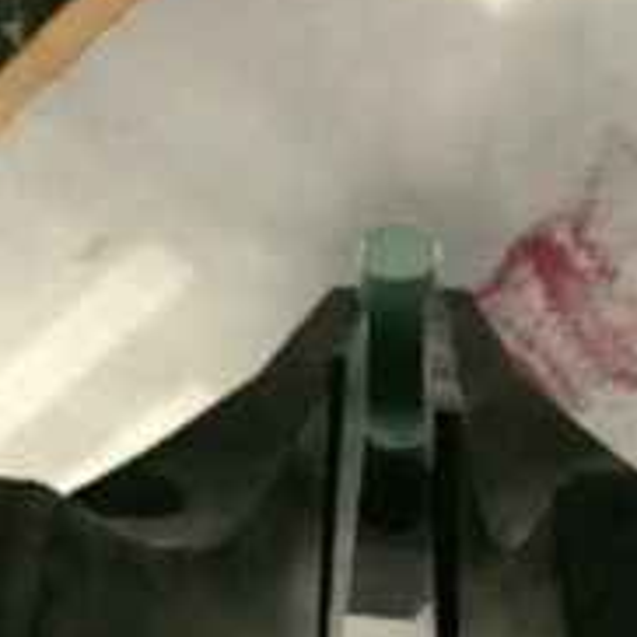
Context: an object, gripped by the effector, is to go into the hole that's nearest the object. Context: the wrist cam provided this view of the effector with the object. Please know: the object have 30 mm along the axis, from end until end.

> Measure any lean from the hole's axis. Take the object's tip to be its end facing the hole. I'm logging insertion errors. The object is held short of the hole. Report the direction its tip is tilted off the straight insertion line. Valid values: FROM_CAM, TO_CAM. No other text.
TO_CAM
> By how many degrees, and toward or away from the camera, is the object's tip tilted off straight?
12 degrees, toward the camera.
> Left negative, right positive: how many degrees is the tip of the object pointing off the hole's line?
5°
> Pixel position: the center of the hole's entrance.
[392, 491]
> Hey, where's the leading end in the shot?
[399, 419]
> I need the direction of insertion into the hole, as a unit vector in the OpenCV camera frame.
[-0.10, 0.71, 0.70]
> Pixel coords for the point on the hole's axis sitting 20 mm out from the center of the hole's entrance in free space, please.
[401, 423]
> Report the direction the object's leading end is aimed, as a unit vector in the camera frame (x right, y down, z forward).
[-0.02, 0.85, 0.52]
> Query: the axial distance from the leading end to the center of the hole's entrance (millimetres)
21 mm
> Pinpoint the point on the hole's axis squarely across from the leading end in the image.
[401, 419]
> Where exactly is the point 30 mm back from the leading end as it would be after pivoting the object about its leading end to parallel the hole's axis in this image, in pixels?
[415, 285]
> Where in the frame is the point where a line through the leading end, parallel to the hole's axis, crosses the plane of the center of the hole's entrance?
[390, 491]
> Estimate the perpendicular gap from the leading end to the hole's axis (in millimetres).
0 mm
